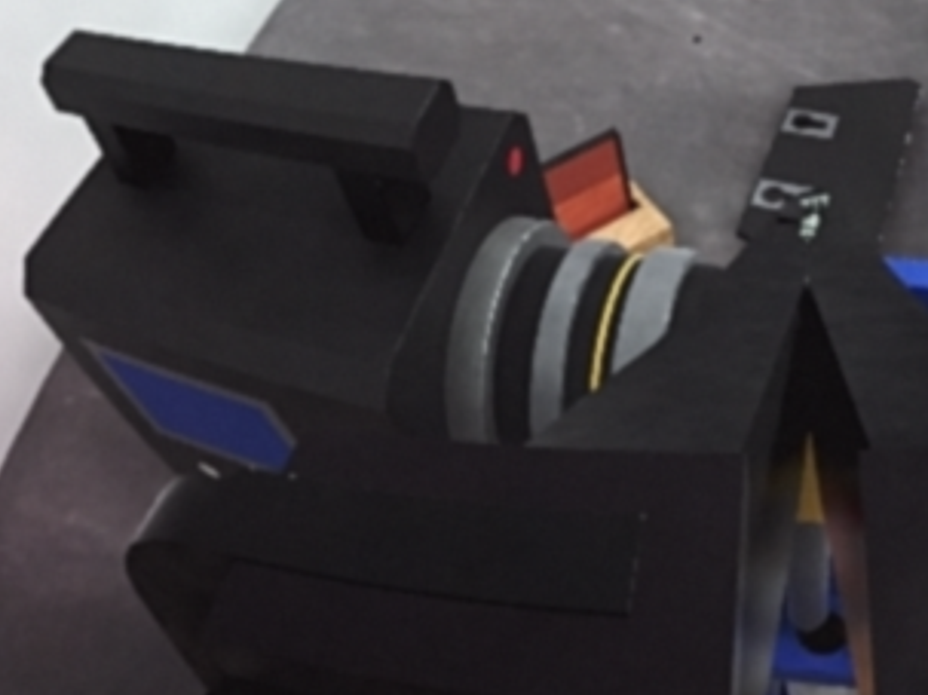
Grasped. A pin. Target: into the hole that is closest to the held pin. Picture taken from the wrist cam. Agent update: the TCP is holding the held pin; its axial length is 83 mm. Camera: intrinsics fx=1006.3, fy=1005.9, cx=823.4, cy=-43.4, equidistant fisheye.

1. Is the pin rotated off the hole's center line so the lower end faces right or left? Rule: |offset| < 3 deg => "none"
none
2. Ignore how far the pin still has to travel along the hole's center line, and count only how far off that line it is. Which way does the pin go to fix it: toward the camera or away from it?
Toward the camera, 2 mm.
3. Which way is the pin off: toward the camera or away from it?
Away from the camera, 2 mm.
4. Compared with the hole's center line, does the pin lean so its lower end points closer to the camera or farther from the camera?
Closer
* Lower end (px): [807, 622]
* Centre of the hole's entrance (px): [822, 632]
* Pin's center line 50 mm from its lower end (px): [805, 485]
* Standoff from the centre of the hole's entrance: 1 mm
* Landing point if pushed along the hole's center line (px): [807, 624]
